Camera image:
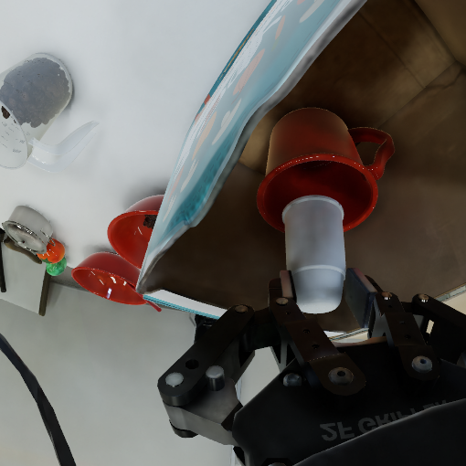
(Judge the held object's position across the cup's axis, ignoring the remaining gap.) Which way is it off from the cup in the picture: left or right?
Left
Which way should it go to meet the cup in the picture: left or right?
Right
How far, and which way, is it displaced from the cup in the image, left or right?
4.6 mm left
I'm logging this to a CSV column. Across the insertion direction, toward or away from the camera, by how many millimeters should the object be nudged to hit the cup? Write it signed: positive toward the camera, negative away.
5.8
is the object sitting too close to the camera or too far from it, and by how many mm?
too far from the camera, 5.8 mm
